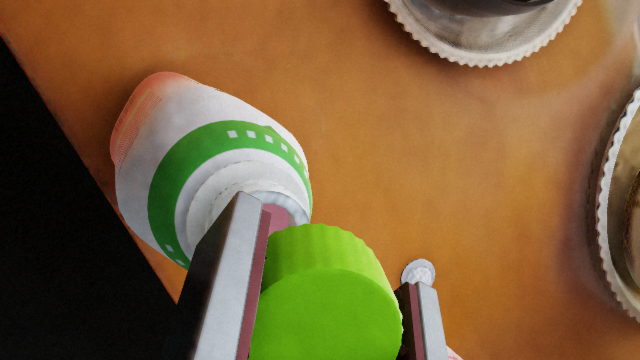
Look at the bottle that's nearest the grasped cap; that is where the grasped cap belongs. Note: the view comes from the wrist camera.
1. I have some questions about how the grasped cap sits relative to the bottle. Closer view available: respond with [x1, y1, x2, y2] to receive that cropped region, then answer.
[120, 60, 420, 360]
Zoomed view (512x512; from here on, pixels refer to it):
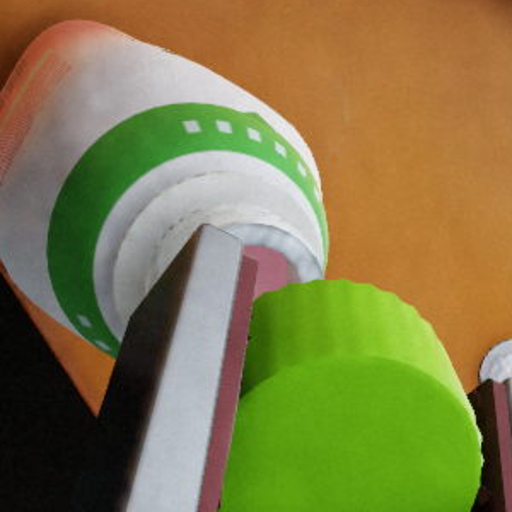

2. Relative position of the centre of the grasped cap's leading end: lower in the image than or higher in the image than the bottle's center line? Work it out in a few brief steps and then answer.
Leading end at [320, 400], bottle at [246, 306]
Gap along the axis ≈ 33.4 mm
Pushed straight on, it lands at [246, 311]
Its miss has a component of 5.4 px down in the image
Scale that way ≈ 6.43 px/mm
Offset = 5.4 / 6.43 = 0.8 mm
Final answer: Lower

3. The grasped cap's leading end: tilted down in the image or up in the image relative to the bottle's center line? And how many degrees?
Up, 7°

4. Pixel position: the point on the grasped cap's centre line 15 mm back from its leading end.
[340, 476]

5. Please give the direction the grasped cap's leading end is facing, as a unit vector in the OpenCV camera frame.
[-0.16, -0.35, 0.92]

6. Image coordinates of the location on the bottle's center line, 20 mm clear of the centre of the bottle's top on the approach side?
[286, 353]

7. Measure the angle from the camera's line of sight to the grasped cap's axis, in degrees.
32°

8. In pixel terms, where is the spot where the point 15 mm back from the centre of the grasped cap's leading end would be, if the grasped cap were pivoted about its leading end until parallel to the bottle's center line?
[367, 457]
